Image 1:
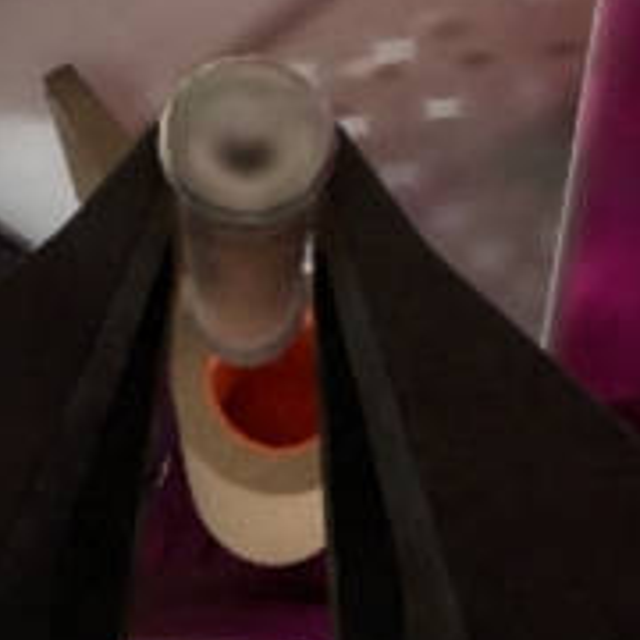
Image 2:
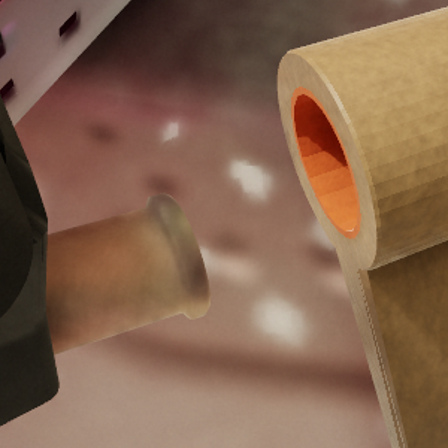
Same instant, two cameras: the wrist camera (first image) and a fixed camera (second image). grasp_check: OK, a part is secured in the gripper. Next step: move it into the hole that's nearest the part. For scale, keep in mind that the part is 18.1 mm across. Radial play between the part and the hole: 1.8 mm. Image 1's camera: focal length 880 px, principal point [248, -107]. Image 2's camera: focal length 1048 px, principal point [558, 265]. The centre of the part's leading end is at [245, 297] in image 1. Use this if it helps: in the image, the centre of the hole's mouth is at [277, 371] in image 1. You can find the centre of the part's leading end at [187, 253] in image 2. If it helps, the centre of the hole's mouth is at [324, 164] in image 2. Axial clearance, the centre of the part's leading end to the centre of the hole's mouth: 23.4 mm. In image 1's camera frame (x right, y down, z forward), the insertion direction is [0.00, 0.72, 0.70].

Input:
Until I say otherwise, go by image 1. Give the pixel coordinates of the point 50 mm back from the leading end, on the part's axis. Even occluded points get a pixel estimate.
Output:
[247, 141]
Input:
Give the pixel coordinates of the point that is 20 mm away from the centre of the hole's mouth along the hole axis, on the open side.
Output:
[280, 325]
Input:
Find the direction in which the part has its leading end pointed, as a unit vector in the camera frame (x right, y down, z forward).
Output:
[-0.01, 0.67, 0.74]
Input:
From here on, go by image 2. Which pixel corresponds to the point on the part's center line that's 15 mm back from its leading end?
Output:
[77, 286]
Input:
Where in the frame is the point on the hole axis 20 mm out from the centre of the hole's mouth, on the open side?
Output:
[195, 207]
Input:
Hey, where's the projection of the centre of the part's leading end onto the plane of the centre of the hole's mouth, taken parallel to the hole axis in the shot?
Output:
[338, 200]
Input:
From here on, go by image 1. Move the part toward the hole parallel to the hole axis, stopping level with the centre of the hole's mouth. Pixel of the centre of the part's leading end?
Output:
[246, 353]
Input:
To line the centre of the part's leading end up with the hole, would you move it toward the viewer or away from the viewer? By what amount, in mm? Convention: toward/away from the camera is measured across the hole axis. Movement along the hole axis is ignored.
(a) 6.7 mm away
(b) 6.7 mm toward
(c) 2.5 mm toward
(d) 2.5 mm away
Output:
c
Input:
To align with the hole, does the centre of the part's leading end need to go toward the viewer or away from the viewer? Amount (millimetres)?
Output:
Toward, 2.5 mm
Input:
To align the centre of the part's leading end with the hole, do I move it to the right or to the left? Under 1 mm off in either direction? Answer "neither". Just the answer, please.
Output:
Right
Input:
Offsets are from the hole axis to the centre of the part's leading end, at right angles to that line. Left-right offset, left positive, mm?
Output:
5.2 mm
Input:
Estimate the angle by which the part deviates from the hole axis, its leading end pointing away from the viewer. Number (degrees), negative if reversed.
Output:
3.9
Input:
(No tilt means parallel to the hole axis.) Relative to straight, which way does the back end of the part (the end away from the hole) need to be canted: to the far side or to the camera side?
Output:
Far side
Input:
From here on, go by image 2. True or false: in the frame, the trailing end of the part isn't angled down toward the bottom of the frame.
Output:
True
